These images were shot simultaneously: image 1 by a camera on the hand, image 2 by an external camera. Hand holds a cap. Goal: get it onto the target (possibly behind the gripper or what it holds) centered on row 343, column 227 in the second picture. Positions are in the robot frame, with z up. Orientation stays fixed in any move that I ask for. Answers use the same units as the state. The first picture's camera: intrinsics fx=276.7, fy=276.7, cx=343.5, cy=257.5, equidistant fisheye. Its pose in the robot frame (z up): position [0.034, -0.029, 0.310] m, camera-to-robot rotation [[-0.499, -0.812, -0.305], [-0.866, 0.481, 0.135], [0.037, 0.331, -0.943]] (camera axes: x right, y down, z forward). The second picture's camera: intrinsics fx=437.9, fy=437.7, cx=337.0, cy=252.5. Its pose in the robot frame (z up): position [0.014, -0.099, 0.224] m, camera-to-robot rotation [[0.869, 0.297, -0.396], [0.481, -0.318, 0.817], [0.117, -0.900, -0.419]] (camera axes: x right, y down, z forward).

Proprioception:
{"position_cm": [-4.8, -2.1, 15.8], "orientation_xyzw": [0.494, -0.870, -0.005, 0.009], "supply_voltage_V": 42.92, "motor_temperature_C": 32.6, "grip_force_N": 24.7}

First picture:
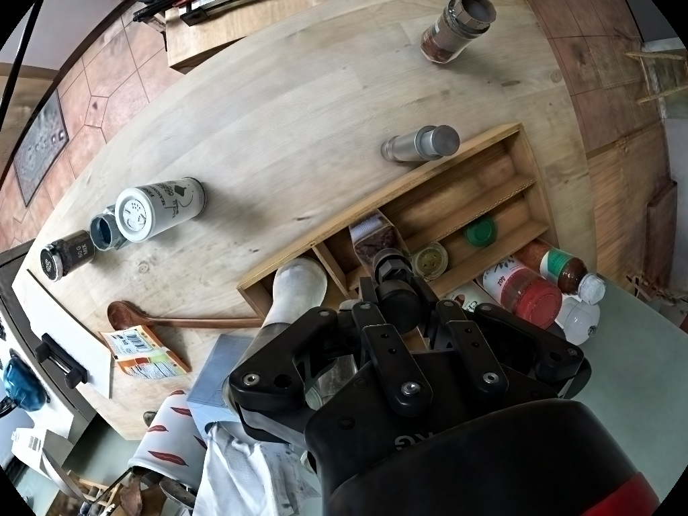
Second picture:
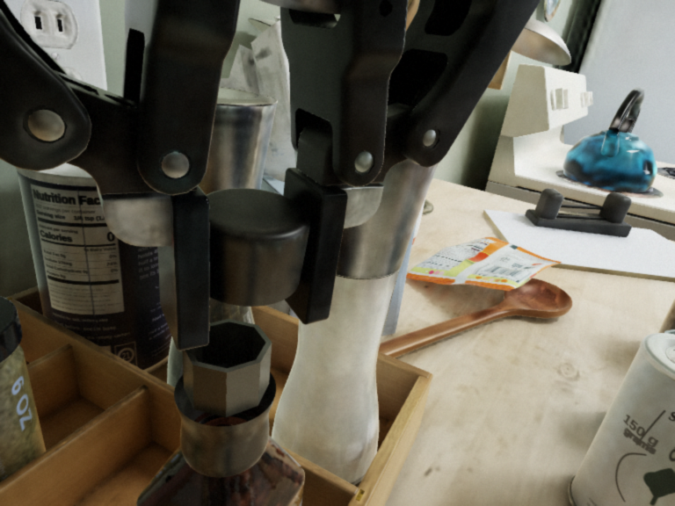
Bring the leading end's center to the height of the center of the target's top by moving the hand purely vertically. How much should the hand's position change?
[0.0, 0.0, -1.7]

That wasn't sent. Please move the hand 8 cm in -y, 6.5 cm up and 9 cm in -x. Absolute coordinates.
[-13.8, -10.1, 22.3]
